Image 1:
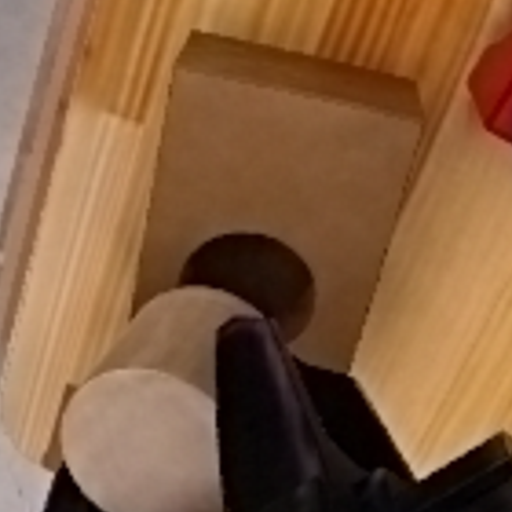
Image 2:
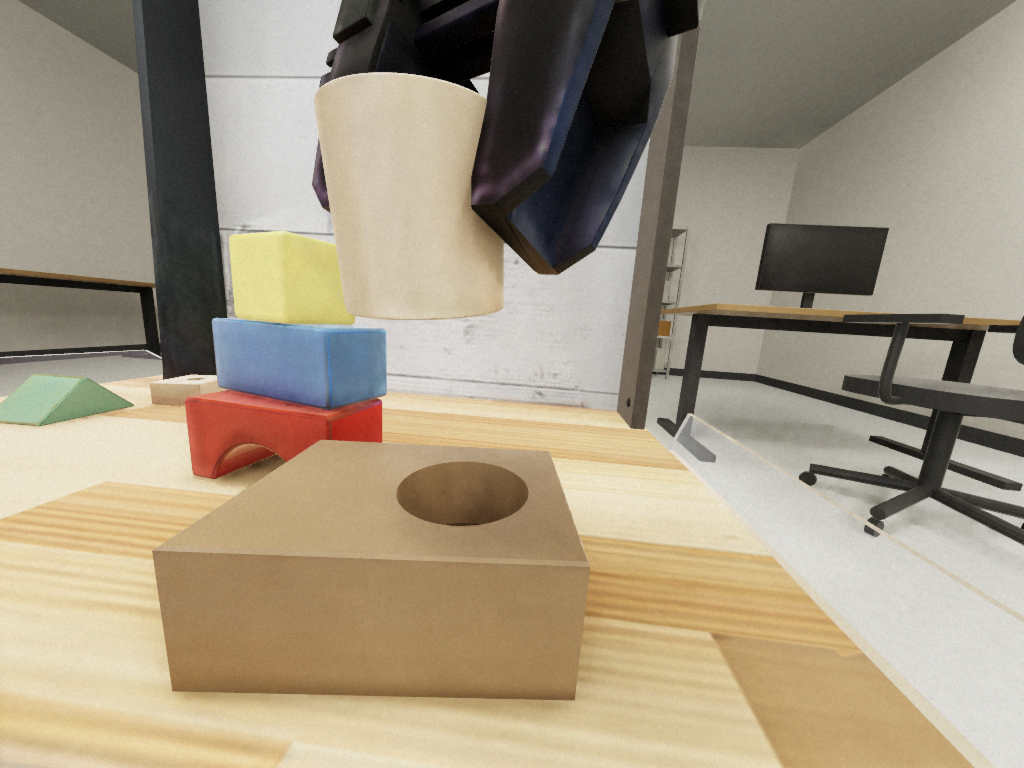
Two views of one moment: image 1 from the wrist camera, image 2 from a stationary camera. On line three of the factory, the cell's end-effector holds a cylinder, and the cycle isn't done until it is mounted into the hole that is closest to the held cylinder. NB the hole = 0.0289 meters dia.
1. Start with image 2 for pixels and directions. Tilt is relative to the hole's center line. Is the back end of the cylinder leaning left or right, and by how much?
Left, 5°
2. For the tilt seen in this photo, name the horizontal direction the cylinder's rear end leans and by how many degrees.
Left, 5°
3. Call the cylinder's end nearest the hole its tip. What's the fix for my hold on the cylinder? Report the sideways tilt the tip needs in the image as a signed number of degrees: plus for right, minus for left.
-5°
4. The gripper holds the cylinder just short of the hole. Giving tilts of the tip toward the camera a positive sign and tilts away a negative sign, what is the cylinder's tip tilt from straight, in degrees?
-9°
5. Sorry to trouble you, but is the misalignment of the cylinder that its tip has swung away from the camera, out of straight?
Yes
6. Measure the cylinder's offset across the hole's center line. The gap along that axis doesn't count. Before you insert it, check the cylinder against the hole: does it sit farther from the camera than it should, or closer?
Closer
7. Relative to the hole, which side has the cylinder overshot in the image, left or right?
Left
